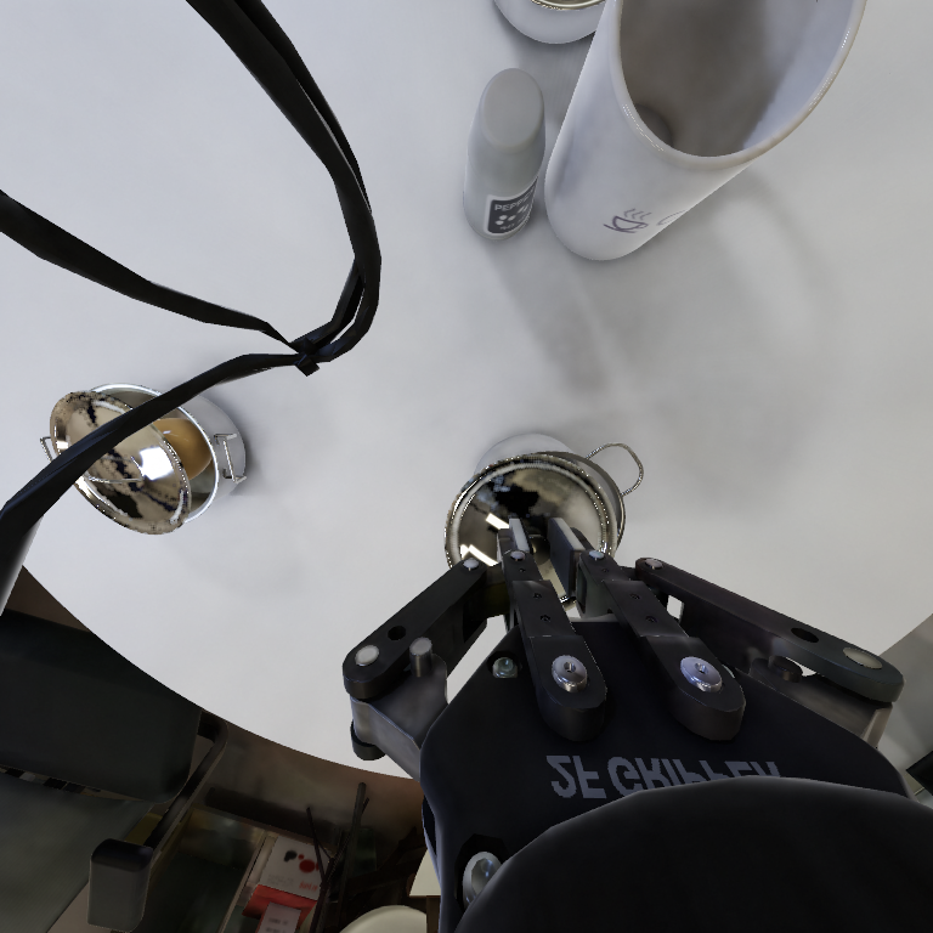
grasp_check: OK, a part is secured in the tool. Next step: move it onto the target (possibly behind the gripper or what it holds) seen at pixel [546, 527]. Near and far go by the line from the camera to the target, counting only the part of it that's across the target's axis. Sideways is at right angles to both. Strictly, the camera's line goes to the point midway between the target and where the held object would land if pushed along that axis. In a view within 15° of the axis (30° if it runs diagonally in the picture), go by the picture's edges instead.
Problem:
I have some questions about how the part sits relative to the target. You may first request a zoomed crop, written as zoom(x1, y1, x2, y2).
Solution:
zoom(330, 330, 670, 670)
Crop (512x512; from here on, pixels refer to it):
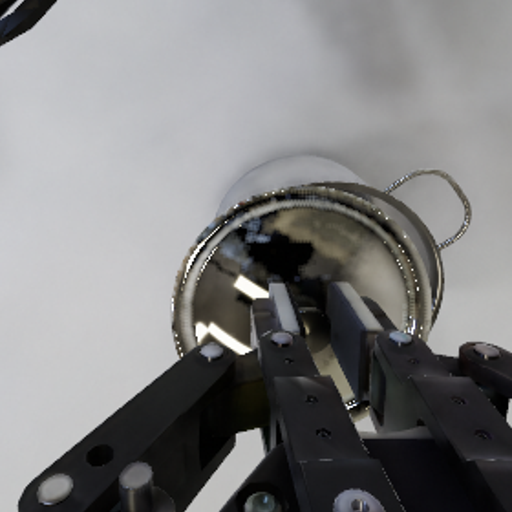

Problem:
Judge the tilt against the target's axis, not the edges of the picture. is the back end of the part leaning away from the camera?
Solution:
no

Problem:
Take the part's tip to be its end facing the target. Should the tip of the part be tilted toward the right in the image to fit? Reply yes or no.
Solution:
yes

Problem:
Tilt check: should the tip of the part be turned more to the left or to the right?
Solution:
right
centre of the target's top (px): [324, 296]
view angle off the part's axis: 23.7°
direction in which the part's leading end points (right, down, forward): [0.01, -0.14, 0.99]
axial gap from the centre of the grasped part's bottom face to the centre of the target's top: 9.7 mm
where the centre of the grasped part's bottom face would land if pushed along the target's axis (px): [294, 300]
